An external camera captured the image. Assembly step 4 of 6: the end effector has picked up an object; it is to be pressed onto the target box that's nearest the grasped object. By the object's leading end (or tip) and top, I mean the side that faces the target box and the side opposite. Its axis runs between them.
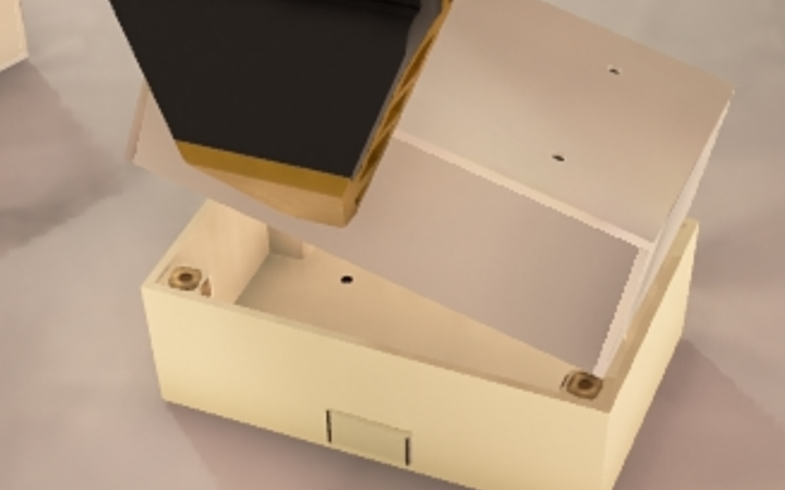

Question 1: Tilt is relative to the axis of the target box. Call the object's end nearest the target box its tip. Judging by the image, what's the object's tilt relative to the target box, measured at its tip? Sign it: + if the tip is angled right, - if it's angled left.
-15°

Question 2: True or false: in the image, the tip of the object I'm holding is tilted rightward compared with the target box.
False

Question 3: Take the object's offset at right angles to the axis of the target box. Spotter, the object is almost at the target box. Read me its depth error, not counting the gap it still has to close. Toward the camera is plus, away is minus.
+3.1 mm

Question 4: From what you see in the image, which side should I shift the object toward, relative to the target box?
The right
